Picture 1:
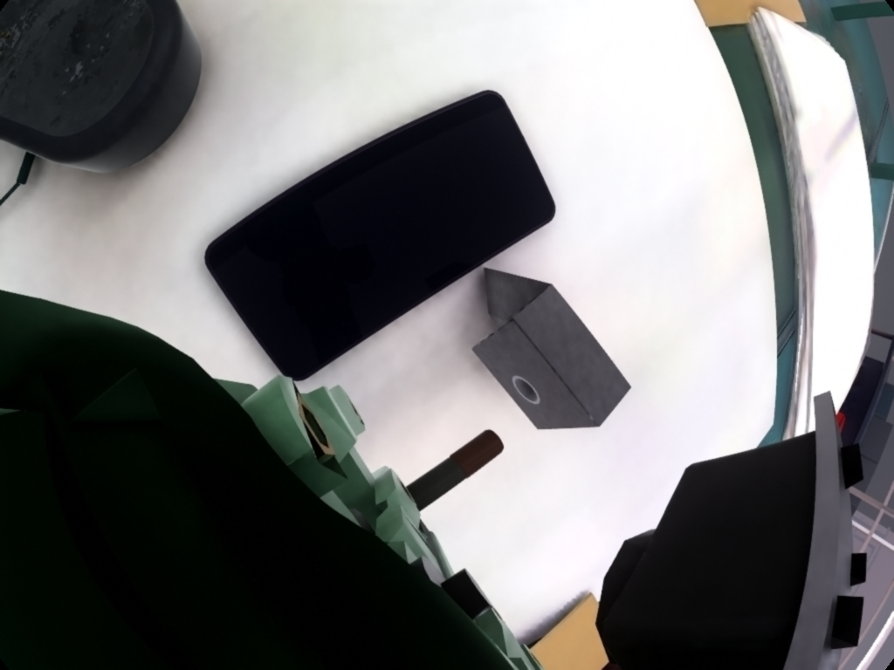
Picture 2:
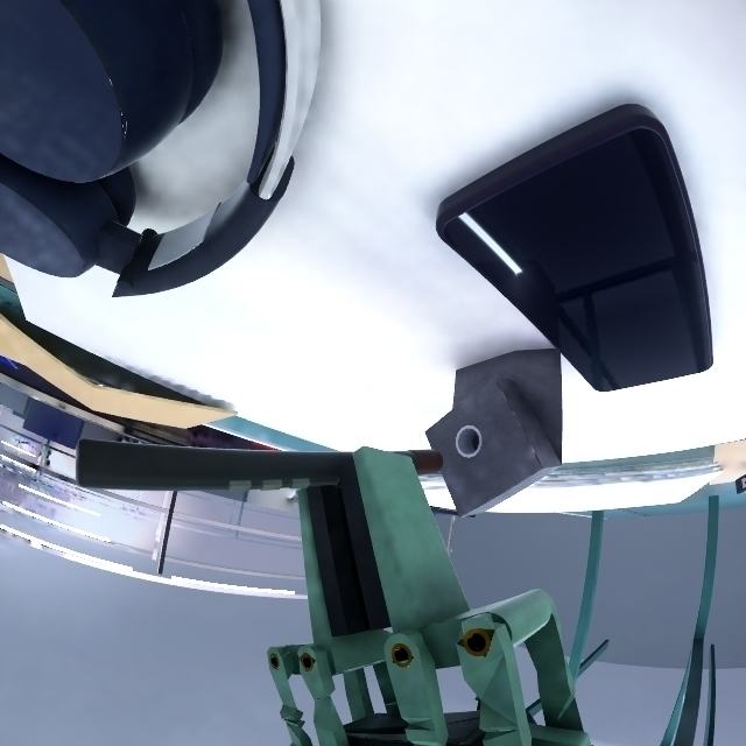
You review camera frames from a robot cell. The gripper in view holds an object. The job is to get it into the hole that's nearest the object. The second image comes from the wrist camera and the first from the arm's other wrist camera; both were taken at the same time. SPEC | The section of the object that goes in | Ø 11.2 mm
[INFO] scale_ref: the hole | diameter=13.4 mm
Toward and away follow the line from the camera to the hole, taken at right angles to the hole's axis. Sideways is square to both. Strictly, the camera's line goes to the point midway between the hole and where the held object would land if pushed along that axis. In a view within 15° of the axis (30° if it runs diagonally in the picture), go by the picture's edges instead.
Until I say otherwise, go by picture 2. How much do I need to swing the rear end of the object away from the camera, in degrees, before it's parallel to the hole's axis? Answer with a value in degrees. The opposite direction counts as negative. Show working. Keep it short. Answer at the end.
If it were straight, the object would be seen about 41° from end-on
It's seen about 31° from end-on
Its rear end leans 41 - 31 = 10° towards the camera, so its leading end points away from the camera
So: 10
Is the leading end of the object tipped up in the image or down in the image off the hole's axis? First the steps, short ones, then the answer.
Leading end at (433, 461)
50 mm back along its center line: (356, 466)
If it were straight, that would be at (340, 461)
The difference has a component of 4.2 px down in the image
At about 2.86 px/mm, that's 4.2 / 2.86 = 1.5 mm
Its rear end leans asin(1.5 / 50) = 2° that way, so its leading end points up in the image
So: up
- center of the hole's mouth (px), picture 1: (525, 390)
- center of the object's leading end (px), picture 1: (495, 439)
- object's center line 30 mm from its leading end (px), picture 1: (435, 483)
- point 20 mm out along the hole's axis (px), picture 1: (494, 420)
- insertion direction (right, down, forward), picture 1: [0.74, -0.59, 0.33]
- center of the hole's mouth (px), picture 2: (468, 441)
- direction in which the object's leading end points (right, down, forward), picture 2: [0.65, 0.15, 0.74]
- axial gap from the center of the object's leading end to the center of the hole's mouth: 27.0 mm
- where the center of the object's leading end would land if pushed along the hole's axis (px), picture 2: (469, 460)
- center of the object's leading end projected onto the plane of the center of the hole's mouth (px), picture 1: (540, 395)
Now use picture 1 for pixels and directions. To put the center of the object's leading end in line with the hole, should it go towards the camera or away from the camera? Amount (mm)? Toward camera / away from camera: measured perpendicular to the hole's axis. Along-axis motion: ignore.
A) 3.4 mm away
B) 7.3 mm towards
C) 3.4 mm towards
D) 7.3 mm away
D
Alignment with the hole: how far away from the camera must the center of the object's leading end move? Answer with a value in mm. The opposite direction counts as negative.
7.3
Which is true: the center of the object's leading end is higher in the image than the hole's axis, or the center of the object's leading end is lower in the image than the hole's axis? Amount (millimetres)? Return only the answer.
lower, 6.2 mm
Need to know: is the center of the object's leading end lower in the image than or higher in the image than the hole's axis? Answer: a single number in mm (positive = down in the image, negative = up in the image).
6.2
